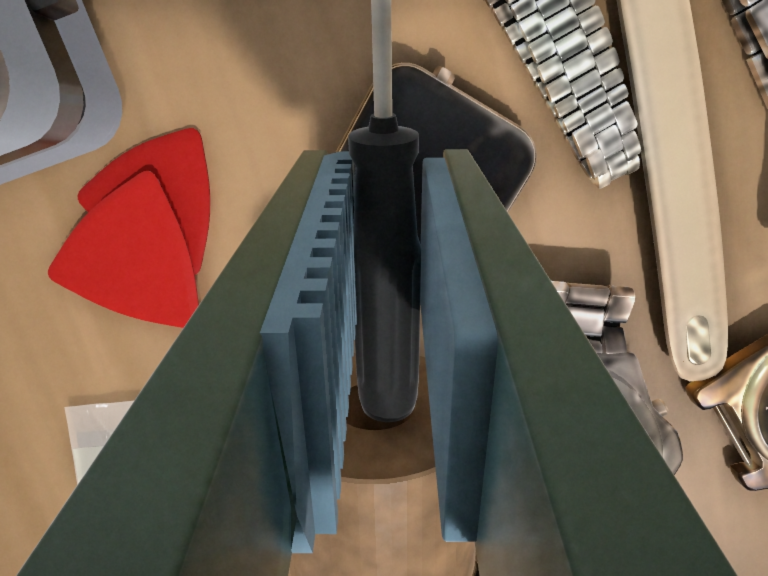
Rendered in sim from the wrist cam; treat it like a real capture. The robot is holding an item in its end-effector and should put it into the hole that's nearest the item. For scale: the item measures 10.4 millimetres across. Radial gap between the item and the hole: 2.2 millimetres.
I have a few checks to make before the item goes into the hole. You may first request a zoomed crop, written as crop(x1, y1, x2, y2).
crop(230, 150, 640, 560)
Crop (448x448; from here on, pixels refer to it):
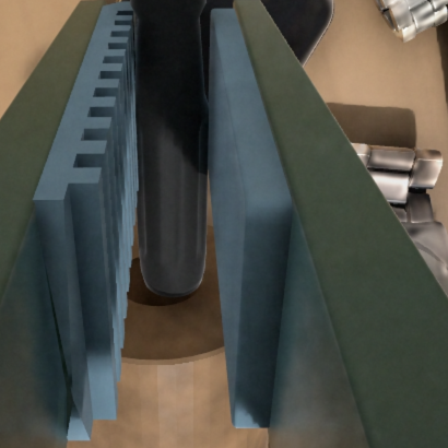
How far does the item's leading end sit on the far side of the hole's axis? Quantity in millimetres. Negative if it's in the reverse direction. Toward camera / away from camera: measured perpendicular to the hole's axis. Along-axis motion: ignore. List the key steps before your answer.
Leading end at (173, 281), hole at (159, 277)
Gap along the axis ≈ 2.5 mm
Pushed straight in, it lands at (173, 294)
Its miss has a component of 16.5 px to the near side
Scale that way ≈ 3.7 px/mm
Offset = 16.5 / 3.7 = 4.5 mm
Final answer: -4.5
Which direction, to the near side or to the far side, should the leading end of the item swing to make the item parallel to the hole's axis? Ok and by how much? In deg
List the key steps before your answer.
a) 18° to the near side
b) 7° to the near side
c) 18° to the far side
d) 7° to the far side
Leading end at (173, 281)
30 mm back along its center line: (169, 114)
If it were straight, that would be at (169, 102)
The difference has a component of 9.8 px to the near side
At about 2.51 px/mm, that's 9.8 / 2.51 = 3.9 mm
Its back end leans asin(3.9 / 30) = 7° that way, so its leading end points to the far side
Final answer: b
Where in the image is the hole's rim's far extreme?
(159, 253)
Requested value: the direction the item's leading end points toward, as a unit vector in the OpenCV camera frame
[0.02, 0.85, 0.52]
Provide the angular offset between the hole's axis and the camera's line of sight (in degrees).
54
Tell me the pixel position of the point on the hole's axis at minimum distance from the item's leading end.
(159, 265)
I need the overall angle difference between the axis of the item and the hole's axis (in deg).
7
